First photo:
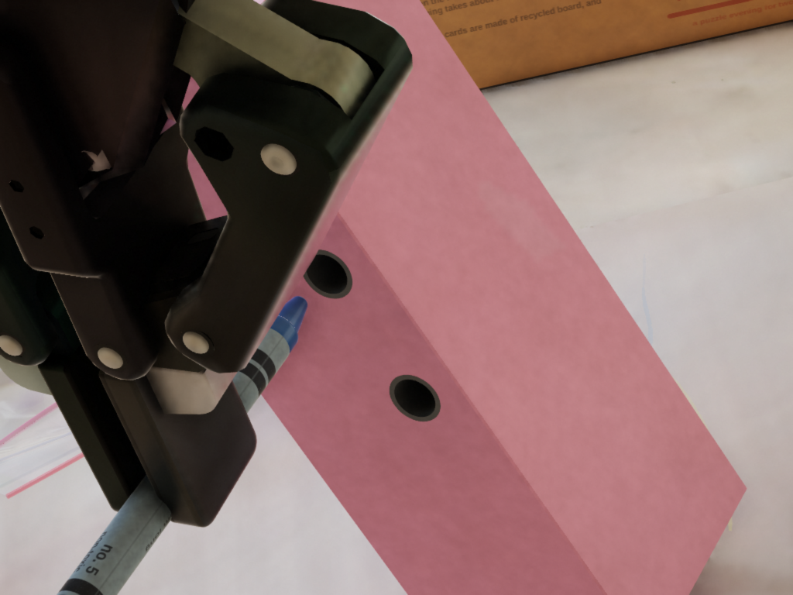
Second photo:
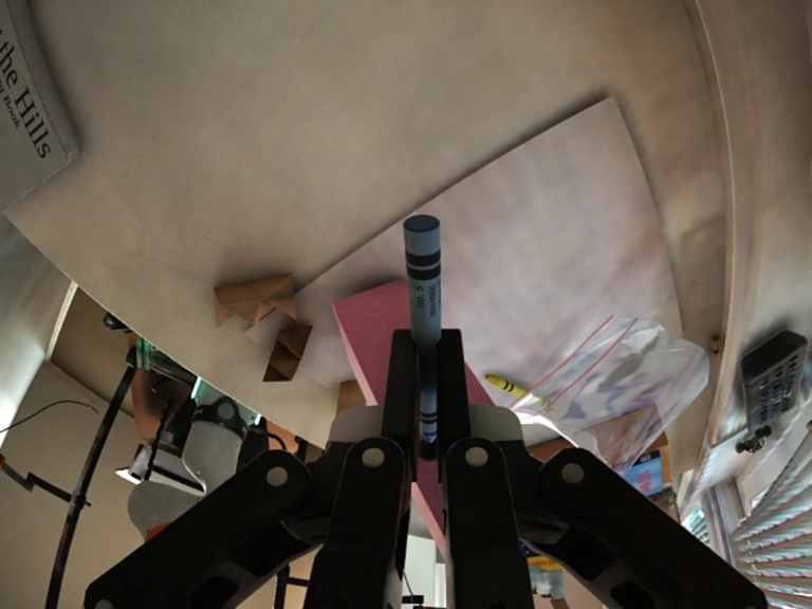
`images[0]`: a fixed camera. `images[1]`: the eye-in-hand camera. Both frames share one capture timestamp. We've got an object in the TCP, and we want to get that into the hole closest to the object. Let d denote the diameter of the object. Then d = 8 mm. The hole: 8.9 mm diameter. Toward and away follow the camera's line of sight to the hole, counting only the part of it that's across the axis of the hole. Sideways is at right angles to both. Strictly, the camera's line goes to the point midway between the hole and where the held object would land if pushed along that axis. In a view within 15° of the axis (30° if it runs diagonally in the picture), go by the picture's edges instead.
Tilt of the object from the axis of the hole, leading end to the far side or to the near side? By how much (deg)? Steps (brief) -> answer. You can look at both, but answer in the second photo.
Leading end at (429, 440)
50 mm back along its center line: (427, 354)
If it were straight, that would be at (427, 367)
The difference has a component of 13.3 px to the far side
At about 2.87 px/mm, that's 13.3 / 2.87 = 4.6 mm
Its tail end leans asin(4.6 / 50) = 5° that way, so its leading end points to the near side
Final answer: Near side, 5 degrees
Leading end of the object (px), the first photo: (302, 300)
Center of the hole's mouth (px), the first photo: (326, 274)
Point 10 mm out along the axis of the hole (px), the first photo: (301, 302)
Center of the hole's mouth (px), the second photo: (429, 449)
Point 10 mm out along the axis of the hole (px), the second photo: (429, 439)
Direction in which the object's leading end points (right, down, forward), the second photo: [0.06, 0.77, 0.64]
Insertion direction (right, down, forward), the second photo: [0.07, 0.70, 0.71]
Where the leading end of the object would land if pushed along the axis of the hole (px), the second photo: (430, 449)
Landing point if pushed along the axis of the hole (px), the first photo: (325, 273)
